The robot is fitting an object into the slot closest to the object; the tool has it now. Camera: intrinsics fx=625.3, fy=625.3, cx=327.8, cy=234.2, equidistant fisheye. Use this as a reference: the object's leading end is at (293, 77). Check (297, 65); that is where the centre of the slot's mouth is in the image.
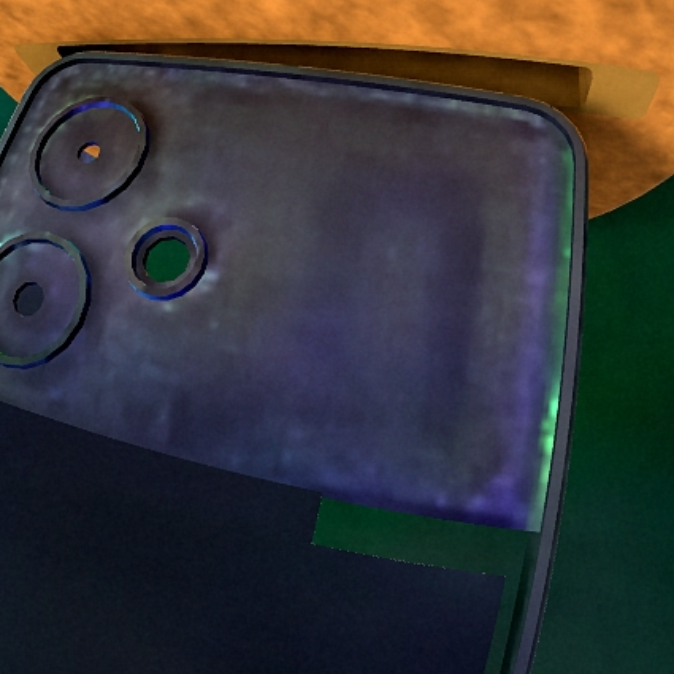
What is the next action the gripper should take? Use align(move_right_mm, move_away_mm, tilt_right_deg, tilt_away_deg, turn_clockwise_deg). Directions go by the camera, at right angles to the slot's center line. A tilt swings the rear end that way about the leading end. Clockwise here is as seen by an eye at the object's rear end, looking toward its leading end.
align(0.0, 0.4, 1, 0, -4)

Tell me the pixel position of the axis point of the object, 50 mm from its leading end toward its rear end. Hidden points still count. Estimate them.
(187, 463)

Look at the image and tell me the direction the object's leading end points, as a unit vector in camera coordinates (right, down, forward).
[0.21, -0.90, 0.38]

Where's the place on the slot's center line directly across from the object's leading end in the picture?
(293, 79)

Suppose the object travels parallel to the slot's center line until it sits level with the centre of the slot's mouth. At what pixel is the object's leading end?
(297, 63)

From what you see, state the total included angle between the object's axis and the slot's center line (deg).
1 deg

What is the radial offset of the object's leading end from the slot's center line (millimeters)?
0.4 mm
